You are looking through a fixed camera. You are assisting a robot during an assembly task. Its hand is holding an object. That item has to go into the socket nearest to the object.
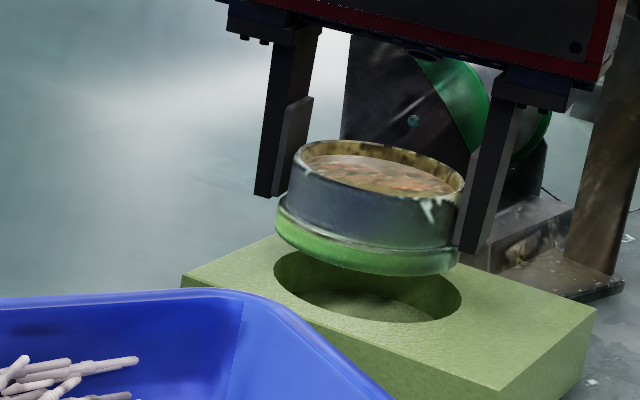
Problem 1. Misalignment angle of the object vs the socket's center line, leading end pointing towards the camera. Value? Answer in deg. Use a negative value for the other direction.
0

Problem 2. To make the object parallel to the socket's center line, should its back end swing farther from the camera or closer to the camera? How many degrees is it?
0°

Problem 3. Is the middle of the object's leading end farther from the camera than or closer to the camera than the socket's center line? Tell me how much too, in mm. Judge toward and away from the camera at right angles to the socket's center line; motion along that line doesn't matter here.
8.4 mm farther

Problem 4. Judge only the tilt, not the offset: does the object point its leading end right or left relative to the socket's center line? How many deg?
1° left

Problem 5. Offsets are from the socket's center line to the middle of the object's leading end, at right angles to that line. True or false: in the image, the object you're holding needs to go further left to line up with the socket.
False

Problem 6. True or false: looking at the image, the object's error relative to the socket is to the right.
False

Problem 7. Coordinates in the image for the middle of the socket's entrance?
(367, 283)

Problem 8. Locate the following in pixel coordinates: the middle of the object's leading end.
(366, 241)

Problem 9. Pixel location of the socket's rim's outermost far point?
(373, 251)

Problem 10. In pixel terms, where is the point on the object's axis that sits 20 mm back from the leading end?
(375, 194)

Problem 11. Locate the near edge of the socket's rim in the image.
(361, 318)

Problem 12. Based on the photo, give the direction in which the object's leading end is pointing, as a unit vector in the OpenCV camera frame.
[-0.17, 0.93, 0.31]

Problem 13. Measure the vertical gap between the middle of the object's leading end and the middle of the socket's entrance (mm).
13.8

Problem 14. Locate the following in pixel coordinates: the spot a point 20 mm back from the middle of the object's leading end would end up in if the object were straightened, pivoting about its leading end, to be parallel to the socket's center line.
(374, 194)

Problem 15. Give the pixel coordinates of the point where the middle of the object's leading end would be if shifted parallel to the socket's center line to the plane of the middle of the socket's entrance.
(360, 274)
